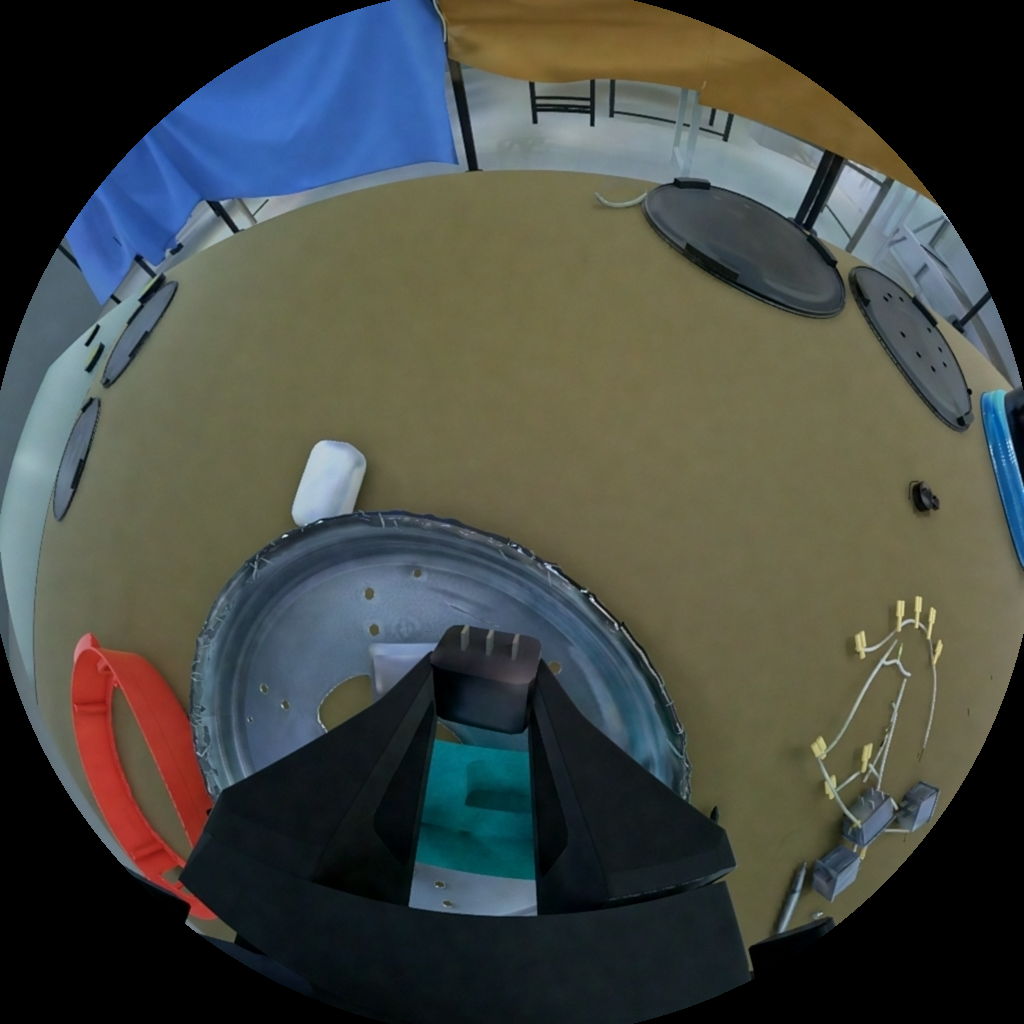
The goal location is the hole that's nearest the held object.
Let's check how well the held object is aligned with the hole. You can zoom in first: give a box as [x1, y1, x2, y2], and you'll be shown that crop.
[360, 540, 680, 860]
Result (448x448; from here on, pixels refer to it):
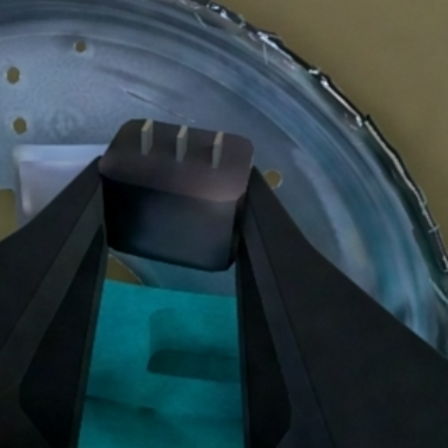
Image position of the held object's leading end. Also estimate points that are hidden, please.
[176, 228]
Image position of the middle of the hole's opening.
[207, 344]
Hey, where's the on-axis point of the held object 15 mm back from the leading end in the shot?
[177, 179]
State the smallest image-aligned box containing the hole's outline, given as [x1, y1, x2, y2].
[131, 305, 274, 385]
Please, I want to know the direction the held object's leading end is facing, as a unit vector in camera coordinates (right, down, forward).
[-0.06, 0.95, 0.29]
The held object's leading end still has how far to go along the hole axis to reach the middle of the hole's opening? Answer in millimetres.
27.5 mm
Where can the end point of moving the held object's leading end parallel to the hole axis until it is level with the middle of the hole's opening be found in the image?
[173, 315]
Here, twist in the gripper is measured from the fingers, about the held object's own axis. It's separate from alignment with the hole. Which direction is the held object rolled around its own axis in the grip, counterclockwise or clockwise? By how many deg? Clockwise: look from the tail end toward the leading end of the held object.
11° clockwise
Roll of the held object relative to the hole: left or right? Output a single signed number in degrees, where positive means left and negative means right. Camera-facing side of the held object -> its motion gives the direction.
4
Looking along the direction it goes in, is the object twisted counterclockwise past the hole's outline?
No.
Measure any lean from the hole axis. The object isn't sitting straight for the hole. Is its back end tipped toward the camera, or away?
Toward
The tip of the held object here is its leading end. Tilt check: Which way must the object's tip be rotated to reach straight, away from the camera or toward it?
The tip must be rotated 13° toward the camera.
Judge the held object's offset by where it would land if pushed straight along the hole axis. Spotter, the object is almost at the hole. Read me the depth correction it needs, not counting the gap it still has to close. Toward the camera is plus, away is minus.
+9.9 mm
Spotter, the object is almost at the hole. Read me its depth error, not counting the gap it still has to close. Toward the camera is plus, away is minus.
-9.9 mm
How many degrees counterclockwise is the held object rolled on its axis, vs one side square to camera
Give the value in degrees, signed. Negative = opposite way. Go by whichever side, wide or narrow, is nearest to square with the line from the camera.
-13
